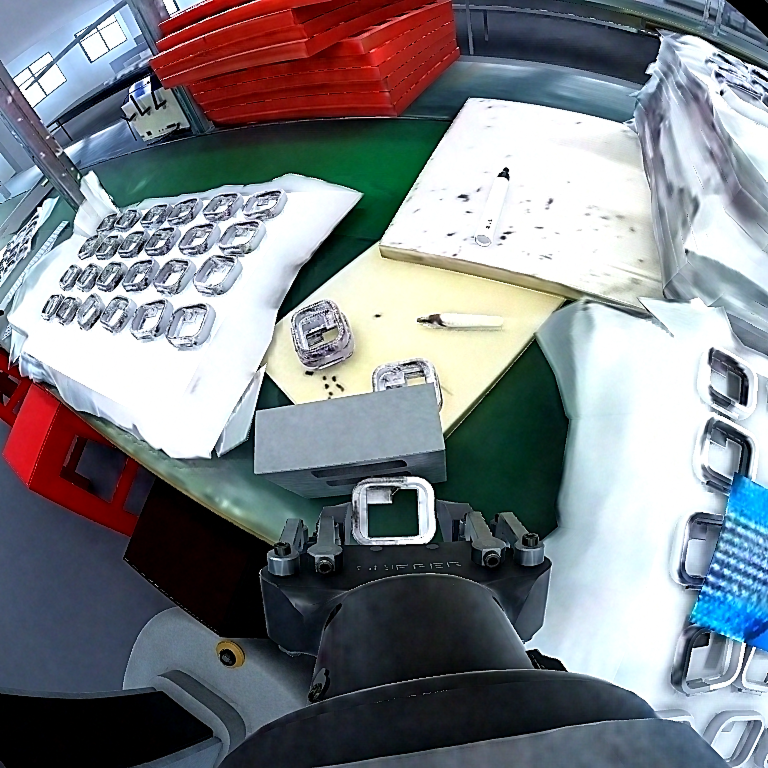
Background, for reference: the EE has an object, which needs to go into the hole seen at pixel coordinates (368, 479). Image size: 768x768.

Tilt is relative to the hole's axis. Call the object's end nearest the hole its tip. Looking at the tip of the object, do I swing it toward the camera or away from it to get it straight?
Away

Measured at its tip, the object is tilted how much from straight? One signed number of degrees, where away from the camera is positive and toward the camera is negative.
-2°

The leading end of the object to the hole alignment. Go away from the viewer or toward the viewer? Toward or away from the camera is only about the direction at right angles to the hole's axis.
Away

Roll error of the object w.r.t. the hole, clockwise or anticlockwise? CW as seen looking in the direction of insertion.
Clockwise

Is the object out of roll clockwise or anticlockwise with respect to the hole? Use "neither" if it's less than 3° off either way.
Clockwise
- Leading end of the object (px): (392, 476)
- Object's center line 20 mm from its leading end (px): (393, 509)
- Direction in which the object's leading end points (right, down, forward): [-0.02, -0.91, 0.41]
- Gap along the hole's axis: 2.7 mm
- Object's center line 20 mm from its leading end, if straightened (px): (395, 509)
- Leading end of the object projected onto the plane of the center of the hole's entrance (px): (391, 472)
